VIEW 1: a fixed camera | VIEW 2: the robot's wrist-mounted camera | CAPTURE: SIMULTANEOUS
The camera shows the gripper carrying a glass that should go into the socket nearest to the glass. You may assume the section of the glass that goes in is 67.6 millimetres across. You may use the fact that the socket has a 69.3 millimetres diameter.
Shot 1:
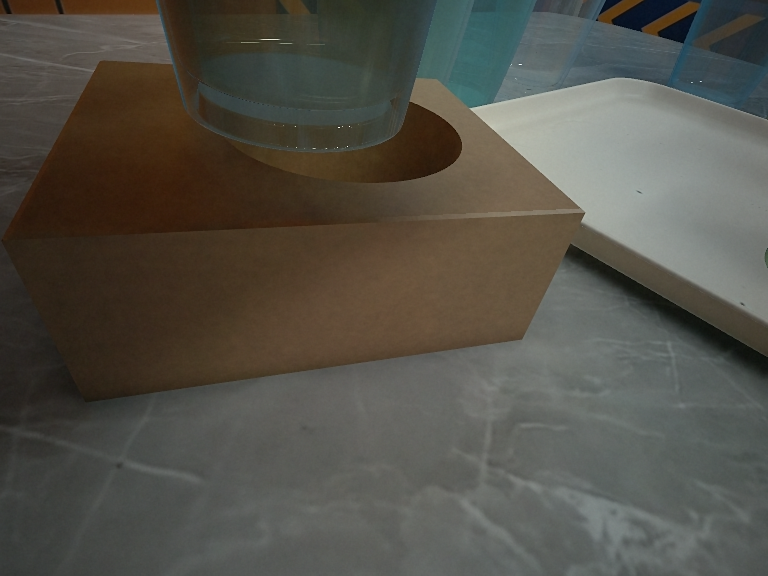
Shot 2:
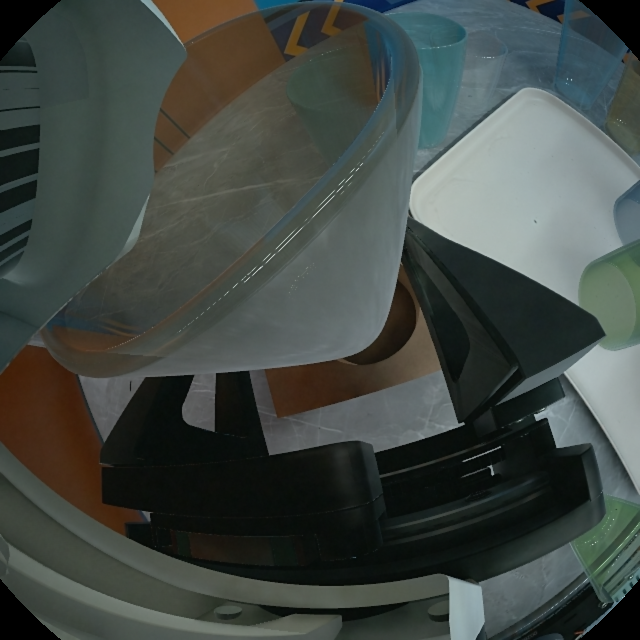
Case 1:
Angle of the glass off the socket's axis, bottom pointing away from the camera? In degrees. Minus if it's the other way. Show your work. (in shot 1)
Bottom at [298, 110]
20 mm back along its center line: [299, 30]
If it were straight, that would be at [299, 30]
The difference has a component of 0.4 px away from the camera
At about 0.93 px/mm, that's 0.4 / 0.93 = 0.4 mm
Its upper end leans asin(0.4 / 20) = 1° that way, so its bottom points towards the camera
Answer: -1
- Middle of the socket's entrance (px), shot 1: [344, 124]
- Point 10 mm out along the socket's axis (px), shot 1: [347, 88]
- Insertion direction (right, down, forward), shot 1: [-0.13, 0.75, 0.65]
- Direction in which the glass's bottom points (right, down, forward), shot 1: [-0.14, 0.76, 0.63]
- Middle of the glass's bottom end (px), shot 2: [337, 306]
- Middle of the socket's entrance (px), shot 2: [360, 305]
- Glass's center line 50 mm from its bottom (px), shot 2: [311, 278]
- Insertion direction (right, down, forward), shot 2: [0.28, 0.17, 0.95]
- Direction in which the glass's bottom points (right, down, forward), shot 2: [0.27, 0.19, 0.94]
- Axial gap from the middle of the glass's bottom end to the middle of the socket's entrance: 2.4 mm
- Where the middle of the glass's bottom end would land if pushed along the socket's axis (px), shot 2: [338, 307]
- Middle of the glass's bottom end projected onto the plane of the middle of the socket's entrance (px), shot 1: [298, 118]
